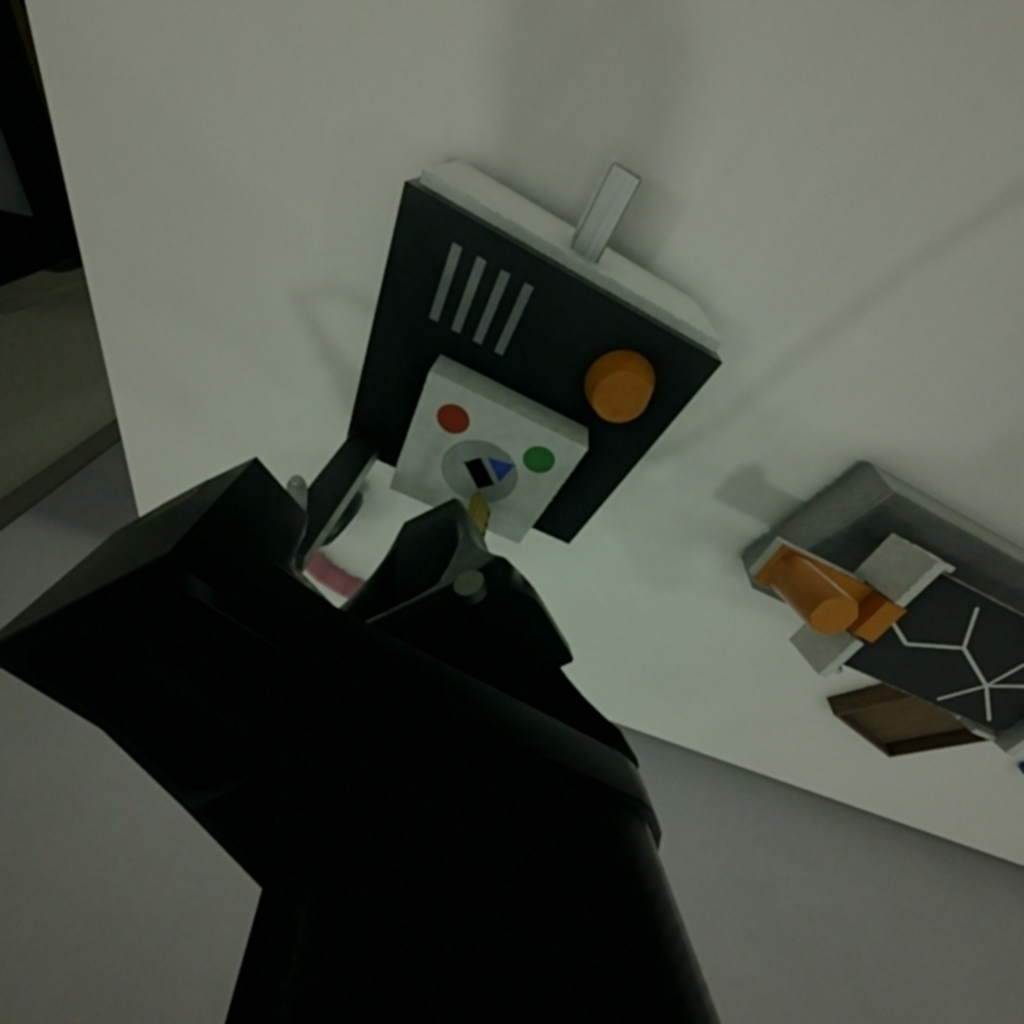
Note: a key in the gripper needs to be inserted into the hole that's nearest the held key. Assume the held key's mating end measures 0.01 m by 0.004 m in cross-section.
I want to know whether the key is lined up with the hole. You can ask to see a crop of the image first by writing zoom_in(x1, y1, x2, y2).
zoom_in(430, 460, 530, 560)
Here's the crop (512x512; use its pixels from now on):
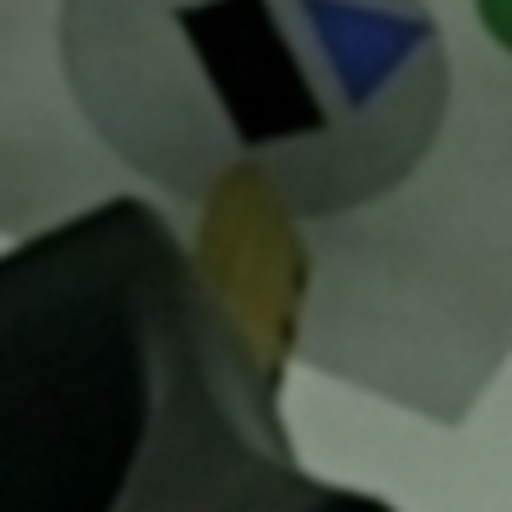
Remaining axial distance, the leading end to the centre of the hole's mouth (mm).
3 mm
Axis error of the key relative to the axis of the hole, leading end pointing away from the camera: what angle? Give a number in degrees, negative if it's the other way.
1.7
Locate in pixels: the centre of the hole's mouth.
(252, 69)
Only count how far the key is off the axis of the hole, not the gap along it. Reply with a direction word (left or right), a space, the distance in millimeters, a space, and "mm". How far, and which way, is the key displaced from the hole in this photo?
right 4 mm
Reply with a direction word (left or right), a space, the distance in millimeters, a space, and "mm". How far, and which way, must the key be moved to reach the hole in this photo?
left 4 mm
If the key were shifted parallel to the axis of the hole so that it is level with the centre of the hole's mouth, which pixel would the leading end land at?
(274, 178)
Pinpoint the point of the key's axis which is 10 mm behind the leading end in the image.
(246, 283)
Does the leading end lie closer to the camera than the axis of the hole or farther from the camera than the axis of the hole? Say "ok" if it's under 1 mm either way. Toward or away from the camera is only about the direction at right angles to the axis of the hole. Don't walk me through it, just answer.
Farther
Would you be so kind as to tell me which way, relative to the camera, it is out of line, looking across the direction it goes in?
Away from the camera
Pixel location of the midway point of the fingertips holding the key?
(145, 500)
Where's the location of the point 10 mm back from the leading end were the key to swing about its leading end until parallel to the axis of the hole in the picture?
(243, 285)
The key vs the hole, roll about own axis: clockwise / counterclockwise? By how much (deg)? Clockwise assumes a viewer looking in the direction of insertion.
3.9° counterclockwise
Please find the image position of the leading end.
(268, 199)
